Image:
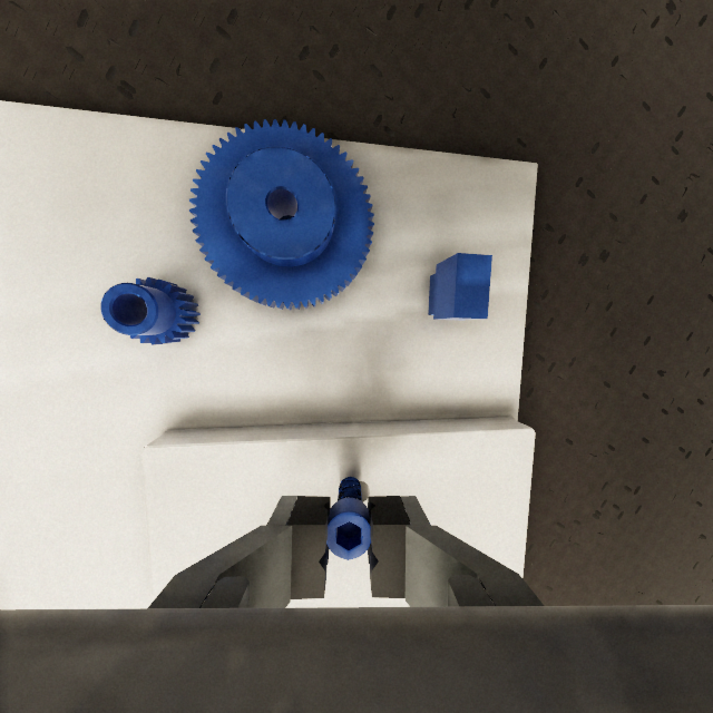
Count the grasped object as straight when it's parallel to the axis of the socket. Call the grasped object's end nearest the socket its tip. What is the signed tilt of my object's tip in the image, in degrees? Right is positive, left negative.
5.7°
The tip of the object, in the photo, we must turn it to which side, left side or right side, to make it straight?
left
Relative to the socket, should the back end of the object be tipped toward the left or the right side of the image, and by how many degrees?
Toward the right side, 5.7 degrees
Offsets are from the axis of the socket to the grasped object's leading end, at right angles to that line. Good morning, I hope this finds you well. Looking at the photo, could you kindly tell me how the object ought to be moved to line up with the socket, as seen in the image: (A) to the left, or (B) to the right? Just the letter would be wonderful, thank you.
B
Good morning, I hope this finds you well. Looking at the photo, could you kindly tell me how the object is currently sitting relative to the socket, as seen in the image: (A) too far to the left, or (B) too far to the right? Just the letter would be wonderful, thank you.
A
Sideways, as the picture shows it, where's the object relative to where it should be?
Too far left
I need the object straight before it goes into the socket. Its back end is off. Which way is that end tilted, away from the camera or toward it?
Toward the camera.
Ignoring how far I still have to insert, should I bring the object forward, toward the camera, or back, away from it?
I should bring it back.
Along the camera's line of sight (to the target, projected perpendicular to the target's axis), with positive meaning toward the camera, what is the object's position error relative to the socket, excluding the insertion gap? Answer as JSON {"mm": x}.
{"mm": 4.5}
